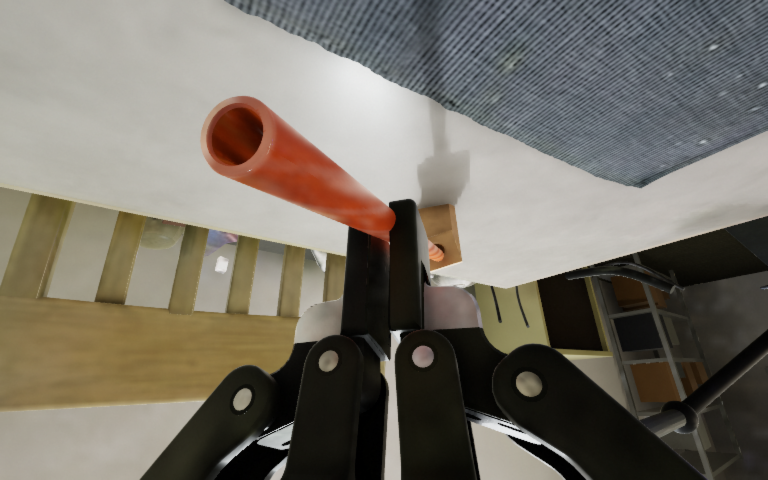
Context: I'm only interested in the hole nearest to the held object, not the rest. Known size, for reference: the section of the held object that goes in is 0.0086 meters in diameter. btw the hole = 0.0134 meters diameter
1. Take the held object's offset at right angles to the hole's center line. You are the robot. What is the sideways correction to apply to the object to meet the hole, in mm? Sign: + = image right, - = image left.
-2.0 mm
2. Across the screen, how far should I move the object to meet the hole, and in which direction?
2.0 mm to the left
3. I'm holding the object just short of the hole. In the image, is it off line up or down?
down
